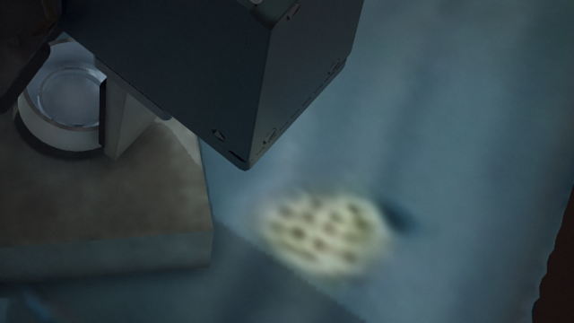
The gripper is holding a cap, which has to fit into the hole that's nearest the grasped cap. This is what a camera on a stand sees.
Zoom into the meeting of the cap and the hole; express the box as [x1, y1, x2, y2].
[0, 0, 230, 230]
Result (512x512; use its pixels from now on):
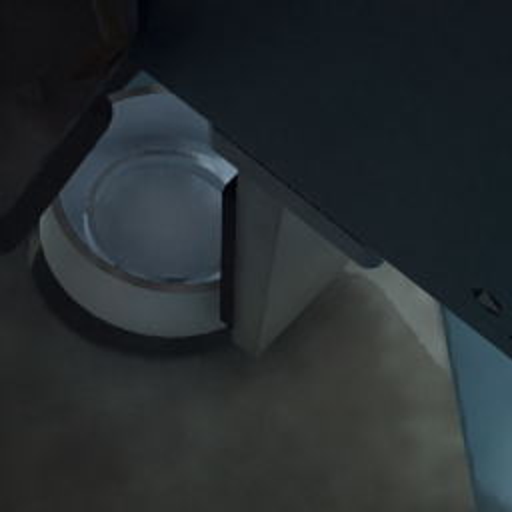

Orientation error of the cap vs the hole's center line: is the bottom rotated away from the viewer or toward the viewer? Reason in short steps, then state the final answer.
If it were straight, the cap would be seen about 39° from end-on
It's seen about 34° from end-on
Its top leans 39 - 34 = 5° toward the viewer, so its bottom points away from the viewer
Final answer: away

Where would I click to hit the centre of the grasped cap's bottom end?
[162, 236]

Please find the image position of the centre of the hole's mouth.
[158, 255]

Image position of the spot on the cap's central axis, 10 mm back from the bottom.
[171, 196]

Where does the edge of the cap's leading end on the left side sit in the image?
[38, 225]

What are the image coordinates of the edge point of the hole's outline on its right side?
[288, 259]

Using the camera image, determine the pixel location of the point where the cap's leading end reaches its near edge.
[158, 340]

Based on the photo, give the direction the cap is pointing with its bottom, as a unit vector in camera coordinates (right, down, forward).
[-0.20, 0.52, 0.83]

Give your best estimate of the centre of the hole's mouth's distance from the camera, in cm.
67.1 cm

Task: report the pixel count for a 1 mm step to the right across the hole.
7.3

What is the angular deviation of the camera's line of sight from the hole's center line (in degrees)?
38 deg

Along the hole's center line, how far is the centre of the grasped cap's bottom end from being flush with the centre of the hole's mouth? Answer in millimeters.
3.4 mm

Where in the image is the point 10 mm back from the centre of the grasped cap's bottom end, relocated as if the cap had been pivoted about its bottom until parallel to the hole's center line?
[164, 190]

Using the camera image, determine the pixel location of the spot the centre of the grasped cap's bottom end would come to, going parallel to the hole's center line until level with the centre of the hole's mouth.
[162, 251]
